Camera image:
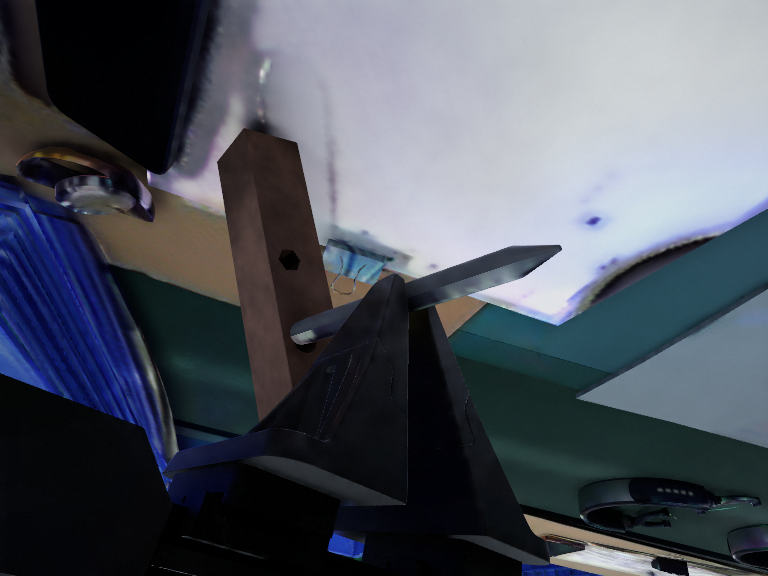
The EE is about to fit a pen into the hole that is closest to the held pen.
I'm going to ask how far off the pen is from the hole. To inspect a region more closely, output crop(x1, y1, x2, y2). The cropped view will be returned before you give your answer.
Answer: crop(270, 270, 390, 390)
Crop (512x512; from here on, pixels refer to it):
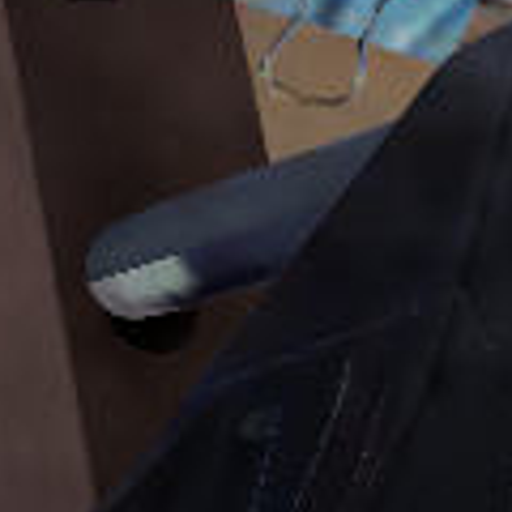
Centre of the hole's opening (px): (151, 298)
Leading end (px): (123, 272)
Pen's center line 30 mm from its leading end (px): (294, 215)
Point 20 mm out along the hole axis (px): (268, 236)
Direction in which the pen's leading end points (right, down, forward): [-0.63, 0.24, 0.74]
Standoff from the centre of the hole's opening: 1 mm
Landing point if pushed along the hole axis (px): (119, 274)

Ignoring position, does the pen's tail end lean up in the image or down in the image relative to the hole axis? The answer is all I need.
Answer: Down

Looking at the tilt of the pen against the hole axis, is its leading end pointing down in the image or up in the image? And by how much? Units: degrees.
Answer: Up, 5.5°

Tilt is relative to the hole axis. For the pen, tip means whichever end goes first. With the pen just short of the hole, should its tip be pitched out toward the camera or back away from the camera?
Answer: Out toward the camera

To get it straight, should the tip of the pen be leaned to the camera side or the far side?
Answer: Lean it 6.0° to the camera side.

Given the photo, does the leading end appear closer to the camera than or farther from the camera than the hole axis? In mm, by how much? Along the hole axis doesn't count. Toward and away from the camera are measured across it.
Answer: Closer, 2 mm

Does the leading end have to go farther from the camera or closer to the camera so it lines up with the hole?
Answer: Farther
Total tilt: 8.1°
